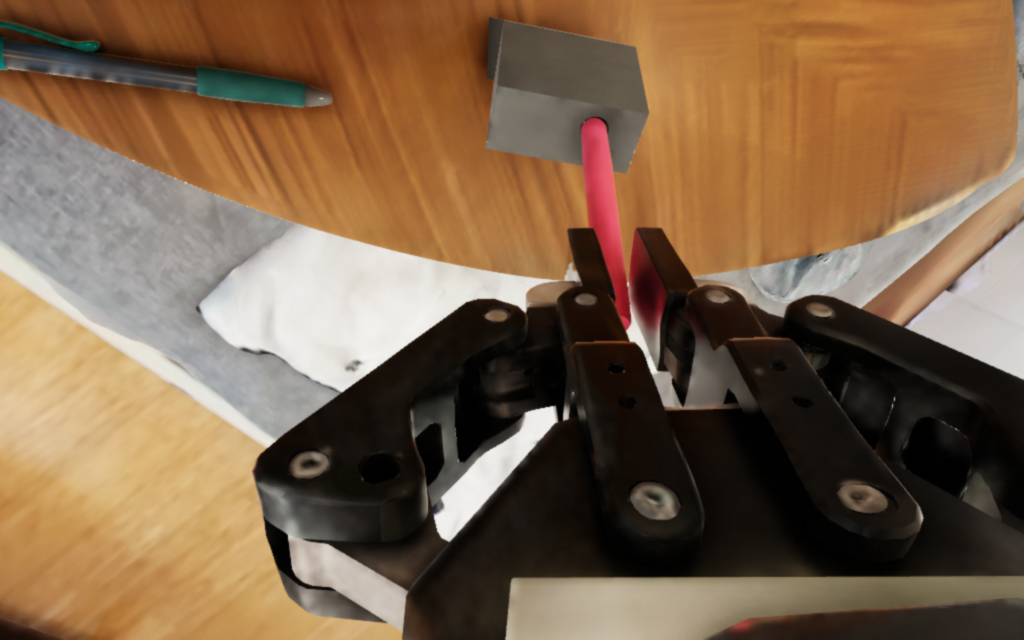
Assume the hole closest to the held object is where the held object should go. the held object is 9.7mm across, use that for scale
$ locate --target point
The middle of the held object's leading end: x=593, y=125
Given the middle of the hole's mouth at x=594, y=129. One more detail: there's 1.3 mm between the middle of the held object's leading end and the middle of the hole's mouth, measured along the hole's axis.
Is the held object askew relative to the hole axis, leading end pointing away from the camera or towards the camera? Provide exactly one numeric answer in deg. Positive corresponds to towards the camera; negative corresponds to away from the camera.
-1.0

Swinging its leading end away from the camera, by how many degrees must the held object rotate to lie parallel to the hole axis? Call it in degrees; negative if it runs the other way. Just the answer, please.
-1.0

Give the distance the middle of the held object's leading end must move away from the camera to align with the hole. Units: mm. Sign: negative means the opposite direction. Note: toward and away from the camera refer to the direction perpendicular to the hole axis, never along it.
2

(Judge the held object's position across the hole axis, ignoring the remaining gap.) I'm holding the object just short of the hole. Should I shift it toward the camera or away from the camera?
I should shift it away from the camera.

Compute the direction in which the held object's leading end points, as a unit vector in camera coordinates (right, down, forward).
[0.03, -0.73, 0.68]

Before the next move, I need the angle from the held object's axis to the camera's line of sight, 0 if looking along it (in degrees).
30.3

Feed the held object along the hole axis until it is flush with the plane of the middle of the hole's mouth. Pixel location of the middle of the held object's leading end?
x=593, y=124

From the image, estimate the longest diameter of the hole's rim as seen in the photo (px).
29

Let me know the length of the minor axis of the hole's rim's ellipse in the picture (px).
25
